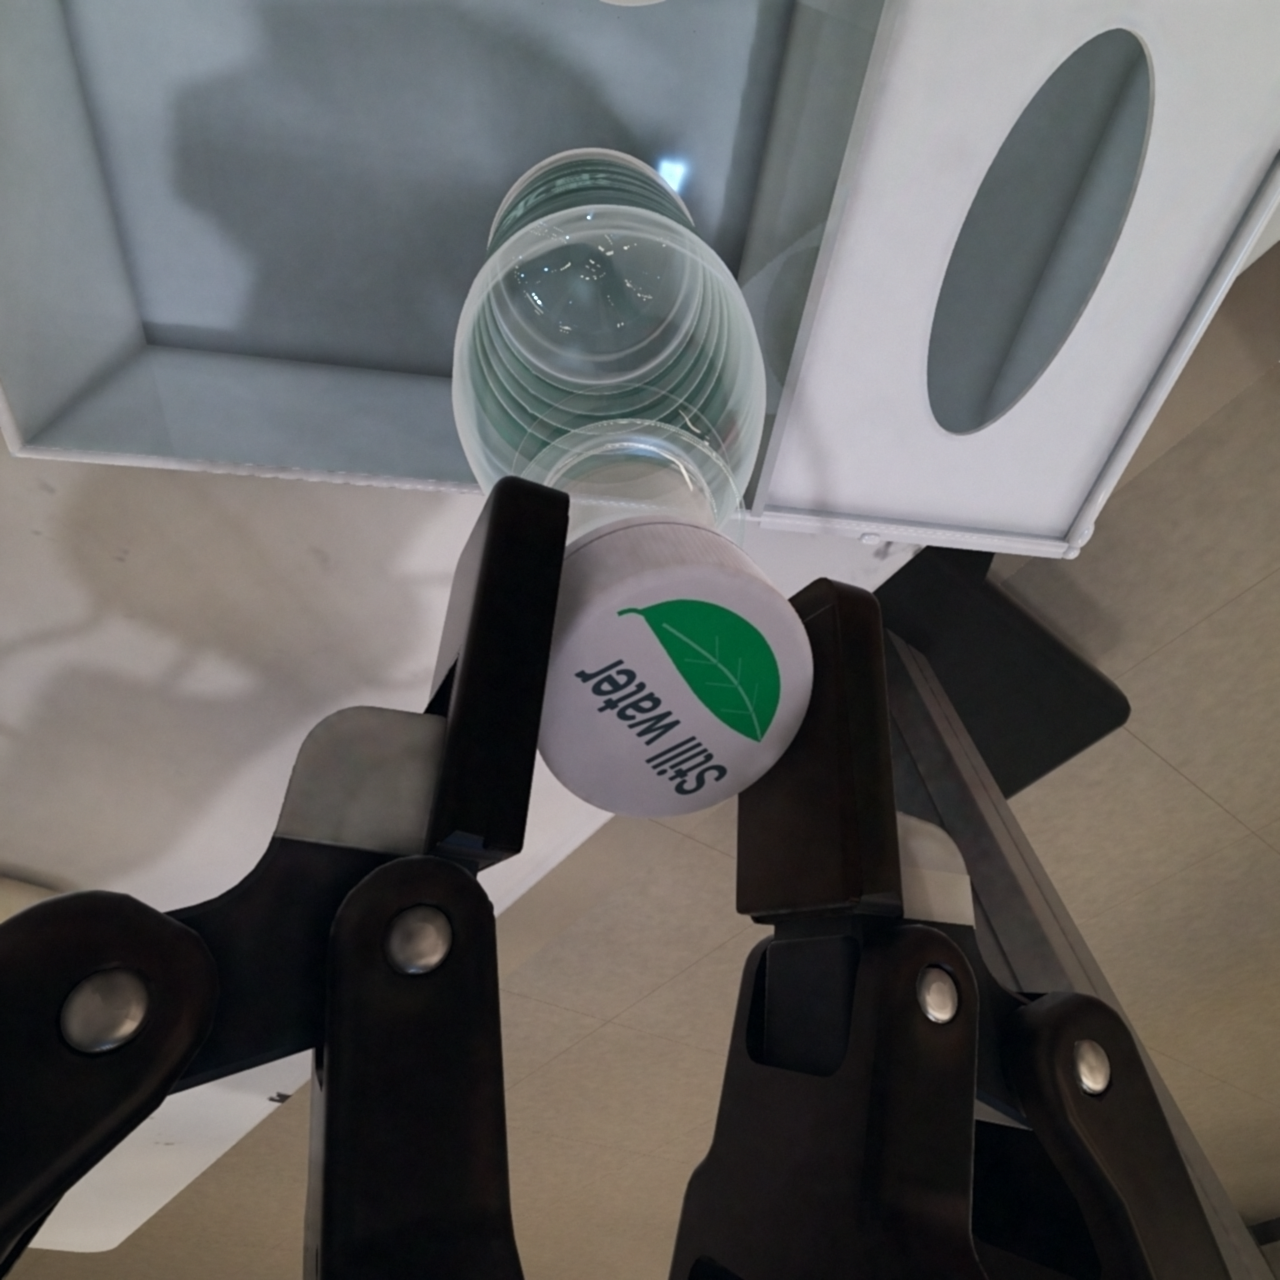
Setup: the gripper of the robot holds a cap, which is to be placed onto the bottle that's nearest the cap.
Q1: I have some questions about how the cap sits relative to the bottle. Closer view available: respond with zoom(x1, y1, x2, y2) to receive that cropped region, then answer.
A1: zoom(470, 460, 880, 870)
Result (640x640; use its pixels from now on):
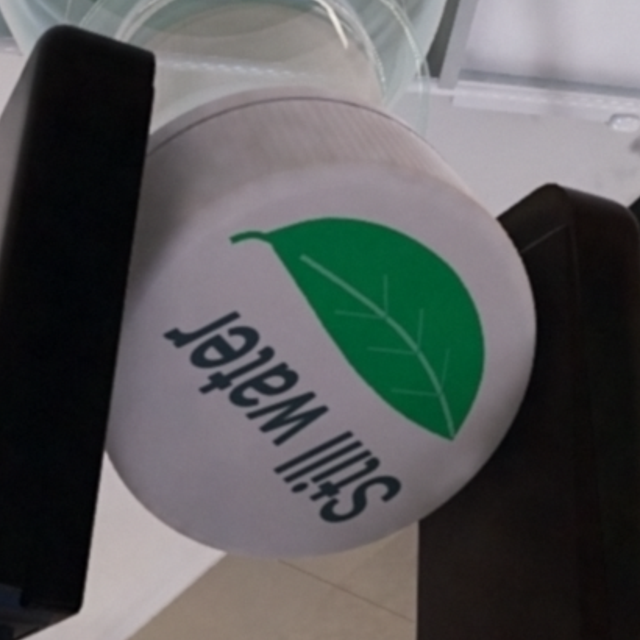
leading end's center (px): [273, 283]
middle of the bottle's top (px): [257, 218]
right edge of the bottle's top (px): [410, 198]
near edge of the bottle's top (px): [239, 82]
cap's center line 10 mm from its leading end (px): [306, 344]
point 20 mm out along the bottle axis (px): [277, 384]
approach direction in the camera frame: [-0.08, -0.63, 0.78]
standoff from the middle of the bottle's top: 6.8 mm
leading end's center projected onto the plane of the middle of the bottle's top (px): [266, 233]
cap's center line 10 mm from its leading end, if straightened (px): [284, 369]
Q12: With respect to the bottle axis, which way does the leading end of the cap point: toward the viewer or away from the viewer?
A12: away
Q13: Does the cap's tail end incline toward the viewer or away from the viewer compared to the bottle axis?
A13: toward
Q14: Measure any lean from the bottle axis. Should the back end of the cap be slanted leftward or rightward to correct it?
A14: It should be slanted leftward.
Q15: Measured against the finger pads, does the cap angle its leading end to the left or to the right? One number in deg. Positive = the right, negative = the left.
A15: -1
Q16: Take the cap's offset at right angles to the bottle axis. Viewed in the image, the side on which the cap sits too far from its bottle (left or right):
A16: Right
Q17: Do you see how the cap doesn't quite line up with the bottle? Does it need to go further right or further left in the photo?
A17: It needs to go further left.
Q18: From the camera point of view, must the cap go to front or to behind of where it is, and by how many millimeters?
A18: To front, 1.7 mm
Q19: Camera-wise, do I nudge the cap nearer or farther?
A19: nearer
